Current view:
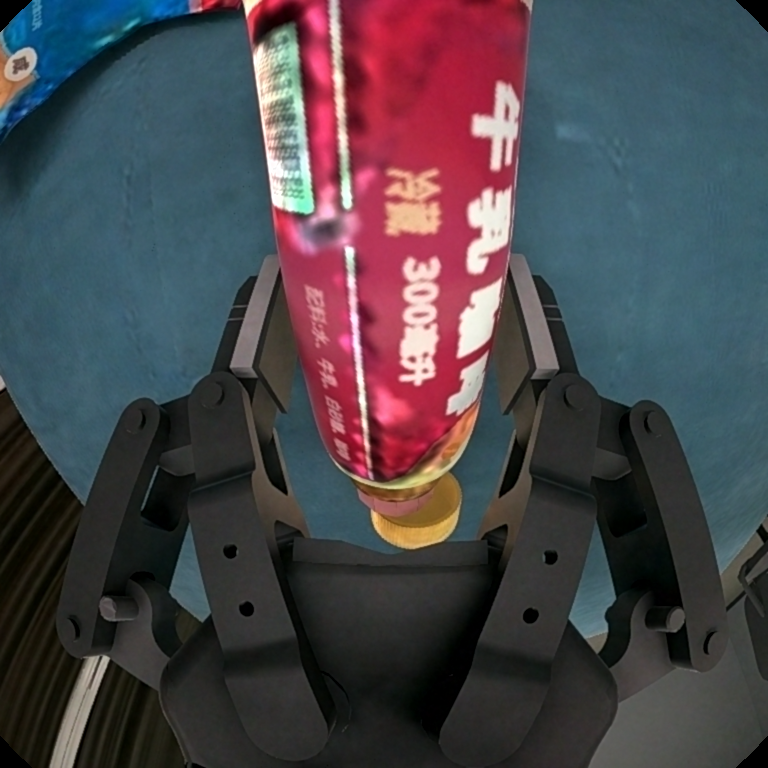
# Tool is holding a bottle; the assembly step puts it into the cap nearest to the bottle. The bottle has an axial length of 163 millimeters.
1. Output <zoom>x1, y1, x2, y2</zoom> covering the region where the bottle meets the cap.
<zoom>150, 180, 620, 650</zoom>
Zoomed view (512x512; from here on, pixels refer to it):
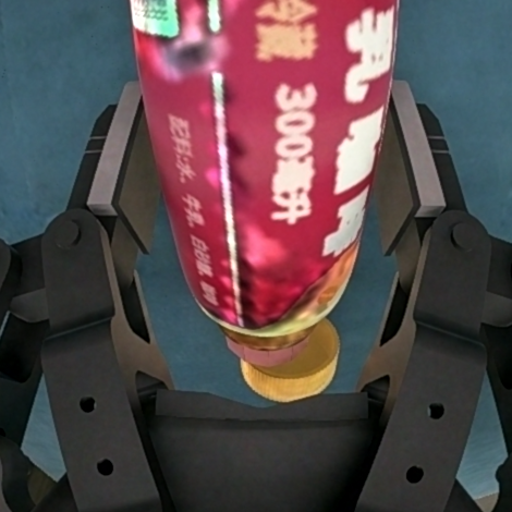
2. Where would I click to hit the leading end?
[267, 329]
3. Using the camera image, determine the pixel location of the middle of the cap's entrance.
[289, 339]
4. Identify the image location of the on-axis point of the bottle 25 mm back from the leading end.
[267, 287]
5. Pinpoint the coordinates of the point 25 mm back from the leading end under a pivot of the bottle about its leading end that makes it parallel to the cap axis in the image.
[266, 277]
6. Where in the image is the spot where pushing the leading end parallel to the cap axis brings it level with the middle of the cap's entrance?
[267, 336]
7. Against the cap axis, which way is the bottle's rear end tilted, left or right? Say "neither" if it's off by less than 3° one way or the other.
neither
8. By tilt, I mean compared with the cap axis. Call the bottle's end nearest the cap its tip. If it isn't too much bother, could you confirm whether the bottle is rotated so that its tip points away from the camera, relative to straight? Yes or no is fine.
Yes
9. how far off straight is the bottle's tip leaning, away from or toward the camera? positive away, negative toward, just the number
+11°
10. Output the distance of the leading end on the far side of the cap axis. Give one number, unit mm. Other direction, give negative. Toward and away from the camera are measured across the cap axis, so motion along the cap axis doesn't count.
+1.6
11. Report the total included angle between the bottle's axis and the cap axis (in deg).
11
